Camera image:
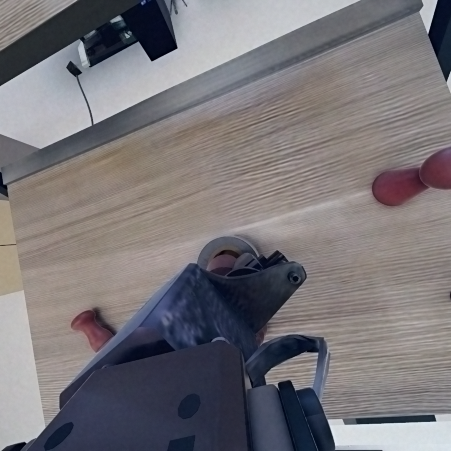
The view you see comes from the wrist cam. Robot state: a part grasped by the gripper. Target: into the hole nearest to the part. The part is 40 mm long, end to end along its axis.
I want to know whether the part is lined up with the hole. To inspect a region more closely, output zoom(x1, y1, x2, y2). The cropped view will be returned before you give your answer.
zoom(180, 220, 280, 320)
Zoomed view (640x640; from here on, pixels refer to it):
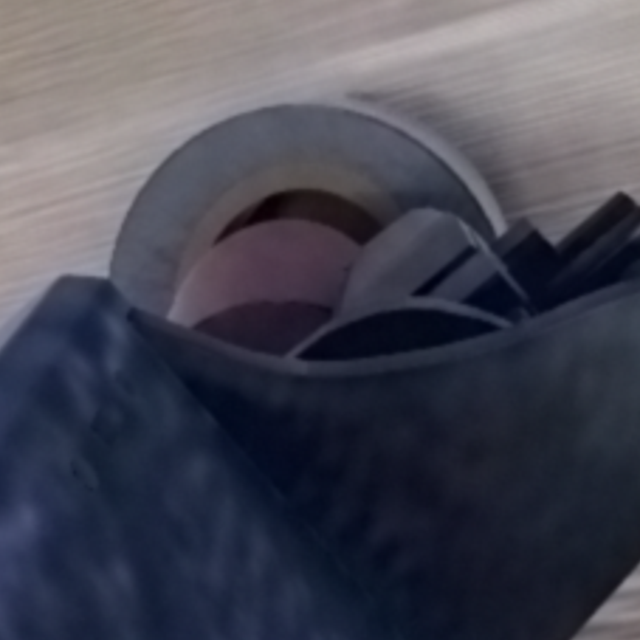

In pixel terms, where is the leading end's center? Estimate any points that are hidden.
(284, 349)

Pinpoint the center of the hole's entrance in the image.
(302, 313)

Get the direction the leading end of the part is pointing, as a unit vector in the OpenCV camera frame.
[0.02, -0.06, 1.00]

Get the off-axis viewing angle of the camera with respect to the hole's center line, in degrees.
17

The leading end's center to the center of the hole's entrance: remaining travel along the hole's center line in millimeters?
15.0 mm

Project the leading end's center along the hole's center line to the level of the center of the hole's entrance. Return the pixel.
(302, 325)

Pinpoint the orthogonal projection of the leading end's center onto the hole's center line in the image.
(283, 335)

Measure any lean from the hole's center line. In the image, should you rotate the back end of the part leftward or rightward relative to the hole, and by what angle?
Leftward, 10°

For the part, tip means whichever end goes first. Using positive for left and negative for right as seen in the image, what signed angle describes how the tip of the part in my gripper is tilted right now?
10°

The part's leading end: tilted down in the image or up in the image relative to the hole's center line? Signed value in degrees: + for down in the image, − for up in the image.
-5

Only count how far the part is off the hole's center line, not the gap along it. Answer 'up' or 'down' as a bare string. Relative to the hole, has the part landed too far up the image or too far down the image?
down
